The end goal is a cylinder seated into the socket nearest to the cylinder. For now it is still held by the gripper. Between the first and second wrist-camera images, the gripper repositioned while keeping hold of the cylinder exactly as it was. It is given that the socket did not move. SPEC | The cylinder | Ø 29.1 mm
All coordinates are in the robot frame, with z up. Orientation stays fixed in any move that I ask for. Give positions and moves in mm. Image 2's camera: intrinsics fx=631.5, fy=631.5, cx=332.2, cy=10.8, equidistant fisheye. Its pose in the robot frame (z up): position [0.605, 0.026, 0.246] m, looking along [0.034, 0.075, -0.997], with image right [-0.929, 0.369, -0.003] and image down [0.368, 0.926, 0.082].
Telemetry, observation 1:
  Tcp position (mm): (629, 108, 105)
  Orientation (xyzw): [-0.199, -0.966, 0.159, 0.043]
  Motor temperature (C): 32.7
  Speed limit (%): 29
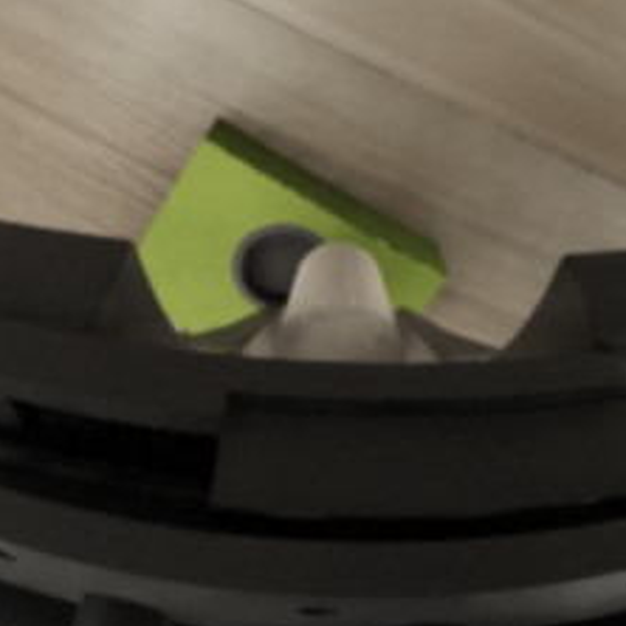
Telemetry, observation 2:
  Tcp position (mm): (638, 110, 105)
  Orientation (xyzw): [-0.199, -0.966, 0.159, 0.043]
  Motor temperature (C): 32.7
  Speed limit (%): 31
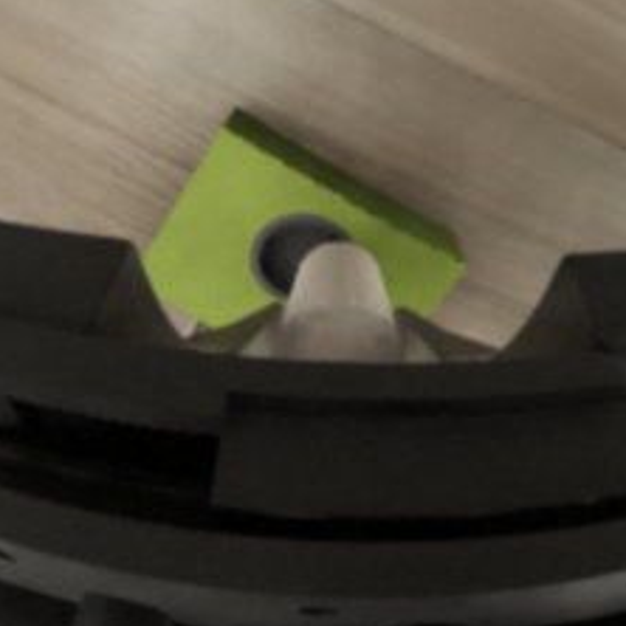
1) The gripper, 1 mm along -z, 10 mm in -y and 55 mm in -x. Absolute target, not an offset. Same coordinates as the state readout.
(583, 100, 104)
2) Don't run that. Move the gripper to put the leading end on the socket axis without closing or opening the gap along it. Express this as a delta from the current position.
(12, -4, 0)
